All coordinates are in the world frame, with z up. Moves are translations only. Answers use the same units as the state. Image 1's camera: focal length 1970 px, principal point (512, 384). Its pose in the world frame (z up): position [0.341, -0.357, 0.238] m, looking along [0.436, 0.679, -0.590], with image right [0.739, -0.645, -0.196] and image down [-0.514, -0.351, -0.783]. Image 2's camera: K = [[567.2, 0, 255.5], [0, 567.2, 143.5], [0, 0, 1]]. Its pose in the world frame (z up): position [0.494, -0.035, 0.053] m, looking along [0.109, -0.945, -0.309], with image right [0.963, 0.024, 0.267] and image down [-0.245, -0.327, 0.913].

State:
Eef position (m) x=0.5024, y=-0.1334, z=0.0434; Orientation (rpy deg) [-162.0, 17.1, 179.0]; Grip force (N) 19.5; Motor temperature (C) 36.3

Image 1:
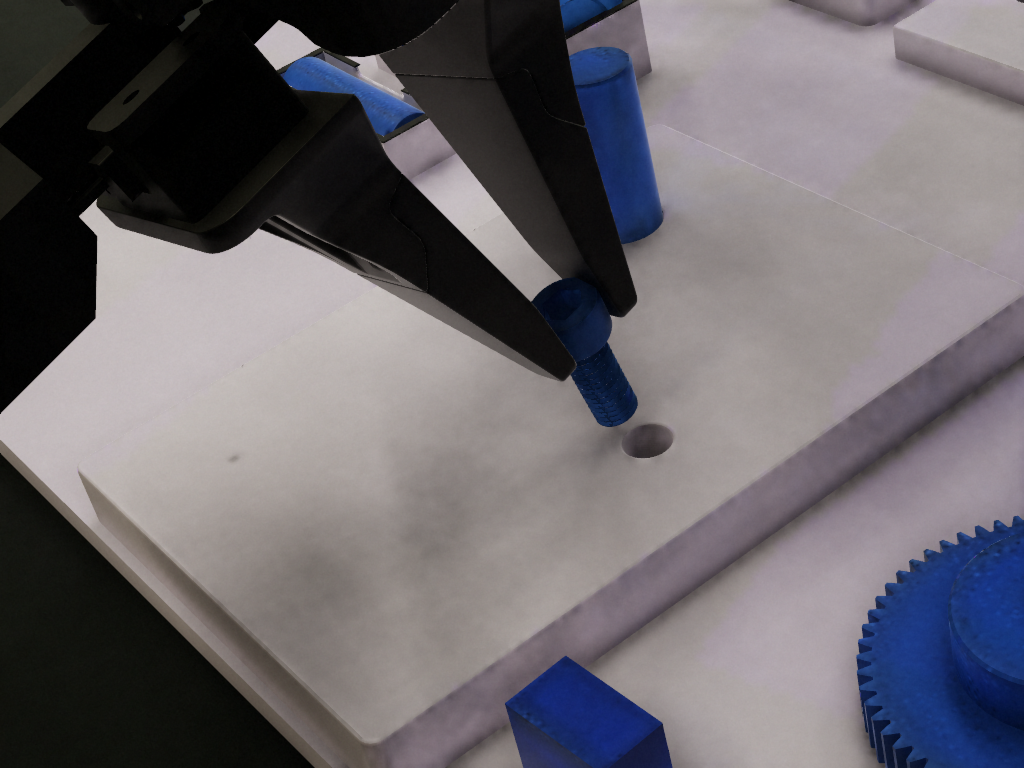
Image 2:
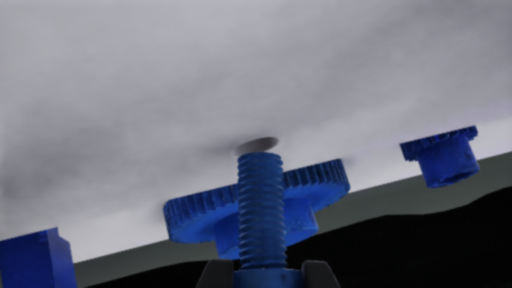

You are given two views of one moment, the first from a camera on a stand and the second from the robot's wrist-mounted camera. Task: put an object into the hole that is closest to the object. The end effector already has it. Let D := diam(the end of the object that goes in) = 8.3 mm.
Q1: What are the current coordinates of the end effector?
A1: x=0.5024, y=-0.1334, z=0.0434
